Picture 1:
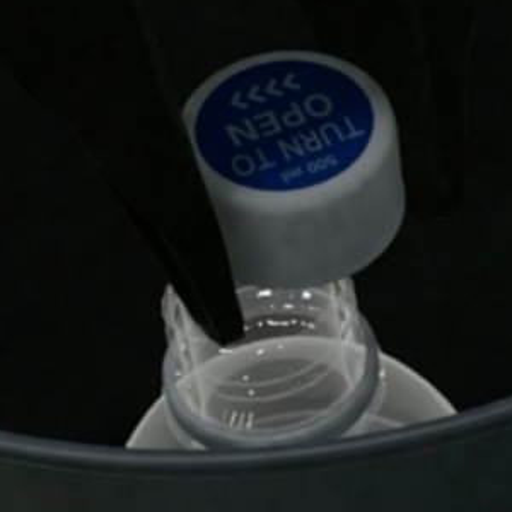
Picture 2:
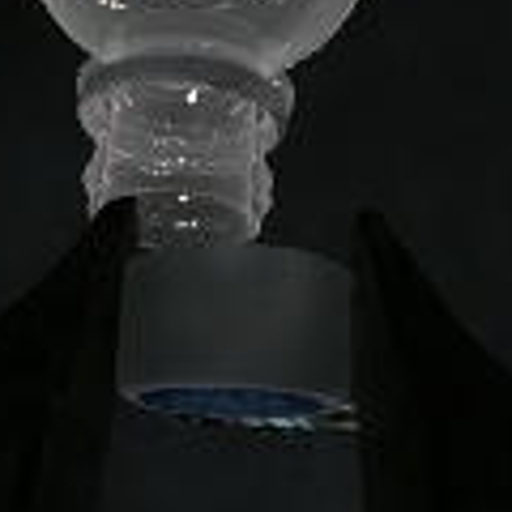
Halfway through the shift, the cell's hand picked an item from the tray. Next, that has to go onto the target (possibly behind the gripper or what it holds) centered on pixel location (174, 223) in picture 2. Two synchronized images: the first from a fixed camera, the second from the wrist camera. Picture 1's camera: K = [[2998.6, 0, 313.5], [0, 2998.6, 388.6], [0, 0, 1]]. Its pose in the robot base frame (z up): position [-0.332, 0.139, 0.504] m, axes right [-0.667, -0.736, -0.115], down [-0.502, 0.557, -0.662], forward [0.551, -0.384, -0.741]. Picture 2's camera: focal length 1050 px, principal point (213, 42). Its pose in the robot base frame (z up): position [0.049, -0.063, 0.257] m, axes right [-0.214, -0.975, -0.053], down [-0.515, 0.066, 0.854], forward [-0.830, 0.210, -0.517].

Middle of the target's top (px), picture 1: (255, 287)
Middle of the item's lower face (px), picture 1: (294, 205)
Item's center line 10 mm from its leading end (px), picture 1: (288, 157)
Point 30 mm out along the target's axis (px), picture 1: (226, 132)
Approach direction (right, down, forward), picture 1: [0.11, 0.66, 0.74]
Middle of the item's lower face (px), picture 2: (237, 276)
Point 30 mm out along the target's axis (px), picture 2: (157, 445)
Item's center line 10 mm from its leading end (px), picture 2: (234, 351)
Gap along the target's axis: 8.3 mm
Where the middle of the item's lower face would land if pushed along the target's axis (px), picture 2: (239, 218)
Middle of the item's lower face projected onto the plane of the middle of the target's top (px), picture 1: (301, 247)
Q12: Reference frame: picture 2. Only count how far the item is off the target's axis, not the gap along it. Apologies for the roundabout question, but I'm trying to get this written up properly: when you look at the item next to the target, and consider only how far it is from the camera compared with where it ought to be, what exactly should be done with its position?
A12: Move it farther from the camera
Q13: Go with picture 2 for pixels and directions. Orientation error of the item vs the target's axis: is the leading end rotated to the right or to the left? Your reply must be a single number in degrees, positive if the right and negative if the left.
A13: -0.4
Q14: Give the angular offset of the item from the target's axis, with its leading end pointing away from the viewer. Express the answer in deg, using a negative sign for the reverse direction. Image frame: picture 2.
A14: -3.9
